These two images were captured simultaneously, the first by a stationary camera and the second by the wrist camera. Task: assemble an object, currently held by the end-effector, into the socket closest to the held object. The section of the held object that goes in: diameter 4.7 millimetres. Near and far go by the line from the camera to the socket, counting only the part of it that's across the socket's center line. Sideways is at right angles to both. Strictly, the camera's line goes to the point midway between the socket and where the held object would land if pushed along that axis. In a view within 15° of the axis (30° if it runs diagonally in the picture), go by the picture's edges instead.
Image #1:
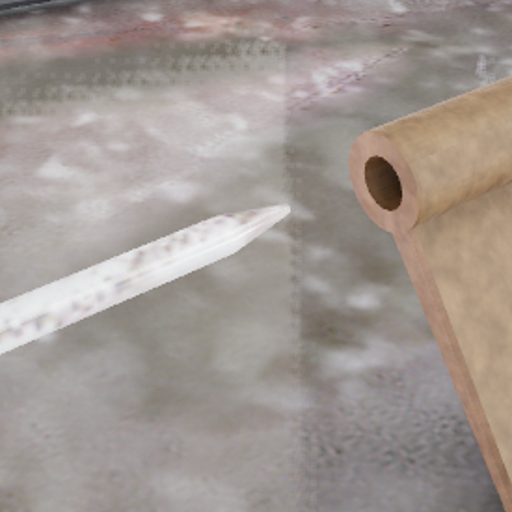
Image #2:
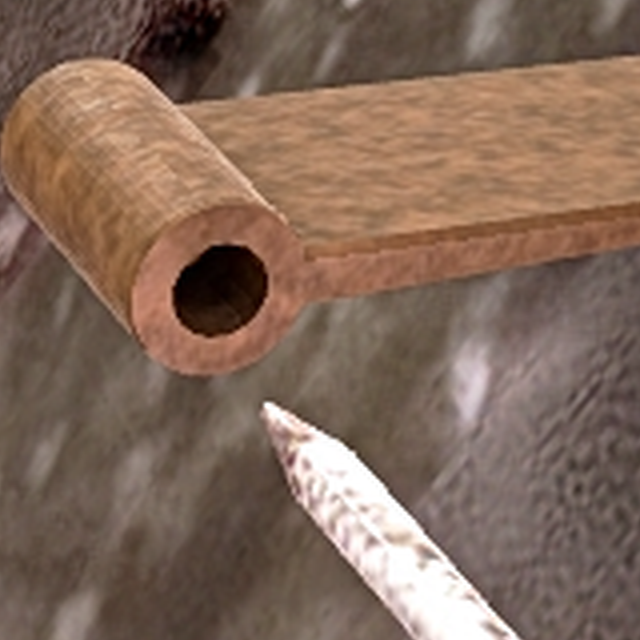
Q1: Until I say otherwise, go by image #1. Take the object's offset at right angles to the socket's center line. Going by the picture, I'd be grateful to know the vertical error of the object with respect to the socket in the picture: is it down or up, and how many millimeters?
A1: Up, 2 mm
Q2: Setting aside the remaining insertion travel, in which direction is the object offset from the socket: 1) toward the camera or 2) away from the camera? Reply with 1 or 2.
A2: 2
